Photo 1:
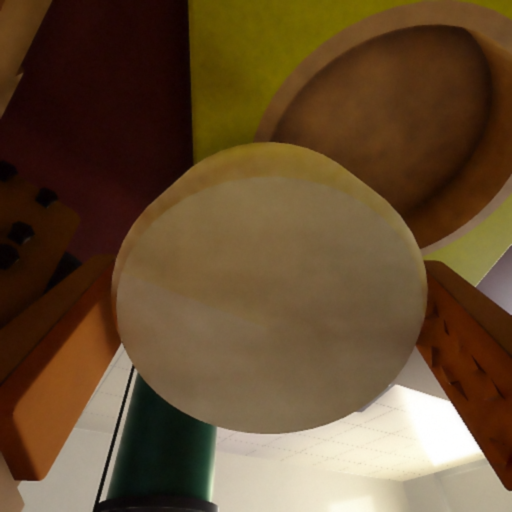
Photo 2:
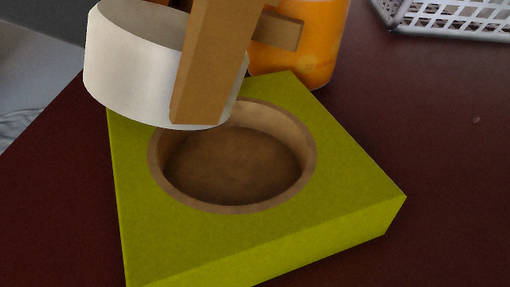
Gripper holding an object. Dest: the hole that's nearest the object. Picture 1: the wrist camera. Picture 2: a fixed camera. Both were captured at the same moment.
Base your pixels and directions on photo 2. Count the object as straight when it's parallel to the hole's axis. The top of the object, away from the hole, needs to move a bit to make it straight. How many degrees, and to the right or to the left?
19° to the left
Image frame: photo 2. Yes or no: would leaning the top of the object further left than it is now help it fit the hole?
yes
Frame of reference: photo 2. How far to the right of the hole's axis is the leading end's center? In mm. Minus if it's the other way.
-23
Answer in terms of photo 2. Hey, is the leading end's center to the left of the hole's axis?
Yes
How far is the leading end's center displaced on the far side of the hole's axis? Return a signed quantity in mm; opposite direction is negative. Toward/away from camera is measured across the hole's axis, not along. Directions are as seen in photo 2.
20
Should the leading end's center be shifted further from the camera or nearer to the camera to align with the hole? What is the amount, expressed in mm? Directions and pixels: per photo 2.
Nearer, 20 mm
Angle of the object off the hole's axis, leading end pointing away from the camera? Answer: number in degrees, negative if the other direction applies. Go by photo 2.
-8
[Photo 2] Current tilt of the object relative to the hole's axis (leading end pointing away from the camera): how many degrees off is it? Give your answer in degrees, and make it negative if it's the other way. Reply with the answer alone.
-8
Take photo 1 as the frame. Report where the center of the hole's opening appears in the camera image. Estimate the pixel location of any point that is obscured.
[388, 173]
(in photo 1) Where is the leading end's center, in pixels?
[266, 264]
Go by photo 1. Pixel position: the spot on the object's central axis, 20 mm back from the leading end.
[268, 316]
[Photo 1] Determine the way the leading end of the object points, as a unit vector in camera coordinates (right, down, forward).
[0.01, -0.40, 0.91]
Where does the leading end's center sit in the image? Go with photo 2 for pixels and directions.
[163, 89]
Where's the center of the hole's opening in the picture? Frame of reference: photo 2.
[233, 143]
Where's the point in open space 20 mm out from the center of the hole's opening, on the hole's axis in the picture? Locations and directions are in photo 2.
[234, 96]
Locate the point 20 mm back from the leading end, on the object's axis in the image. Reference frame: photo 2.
[176, 36]
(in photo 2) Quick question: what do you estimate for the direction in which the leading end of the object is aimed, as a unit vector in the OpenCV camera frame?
[-0.35, 0.80, 0.49]
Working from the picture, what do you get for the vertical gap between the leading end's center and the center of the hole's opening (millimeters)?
11 mm
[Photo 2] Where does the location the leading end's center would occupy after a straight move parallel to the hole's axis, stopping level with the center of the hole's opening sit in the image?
[167, 114]
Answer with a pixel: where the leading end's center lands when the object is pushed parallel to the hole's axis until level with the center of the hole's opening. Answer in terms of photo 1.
[264, 232]
